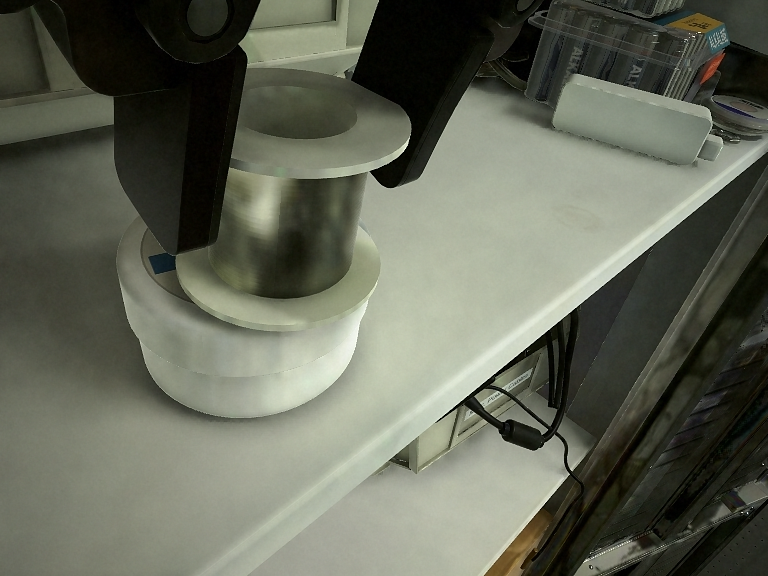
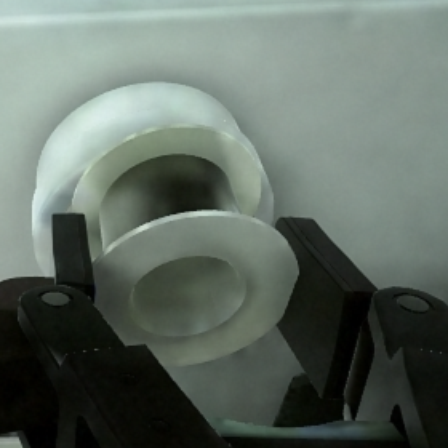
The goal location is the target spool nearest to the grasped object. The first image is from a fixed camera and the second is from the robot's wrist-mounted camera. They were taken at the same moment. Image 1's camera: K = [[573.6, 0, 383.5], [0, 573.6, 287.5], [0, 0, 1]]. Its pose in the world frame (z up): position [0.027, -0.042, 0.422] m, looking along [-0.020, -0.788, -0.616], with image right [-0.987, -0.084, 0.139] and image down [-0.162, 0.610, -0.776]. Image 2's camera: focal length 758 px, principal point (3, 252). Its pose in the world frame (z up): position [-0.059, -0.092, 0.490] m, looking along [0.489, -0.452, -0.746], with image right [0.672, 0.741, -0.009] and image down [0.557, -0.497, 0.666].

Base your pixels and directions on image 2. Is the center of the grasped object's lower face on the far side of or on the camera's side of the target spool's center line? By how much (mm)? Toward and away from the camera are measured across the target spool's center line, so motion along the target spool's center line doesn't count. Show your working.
Image 2: leading end at (163, 202), target spool at (151, 236)
Image 1: leading end at (281, 259), target spool at (252, 238)
Let g be the gap along the axis, d the offset away from image 2's camera, and s the offset to the right in image 2
s ≈ 4.5 mm
In image 2 it looks -7.3 mm out along the axis: 0.66 g + 0.75 d - 0.01 s = -7.3
In image 1 it looks 5.9 mm across the axis (right is positive): -0.77 d - 0.64 s = 5.9
Solving: g = 2.0 mm, d = -11.4 mm
Final answer: camera's side, 11.4 mm
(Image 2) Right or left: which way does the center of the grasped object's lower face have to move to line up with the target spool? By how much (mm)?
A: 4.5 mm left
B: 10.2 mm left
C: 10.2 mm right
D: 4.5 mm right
A
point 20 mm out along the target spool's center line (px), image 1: (252, 156)
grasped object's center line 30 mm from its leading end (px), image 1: (287, 124)
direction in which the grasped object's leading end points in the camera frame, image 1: [-0.15, 0.78, 0.61]
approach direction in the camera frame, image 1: [-0.14, 0.78, 0.62]
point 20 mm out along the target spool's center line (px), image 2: (163, 293)
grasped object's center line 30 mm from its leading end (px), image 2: (184, 292)
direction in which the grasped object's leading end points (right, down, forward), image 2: [0.02, -0.67, 0.74]
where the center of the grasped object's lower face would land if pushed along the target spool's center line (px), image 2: (162, 196)
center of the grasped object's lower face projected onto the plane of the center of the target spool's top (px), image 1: (281, 267)
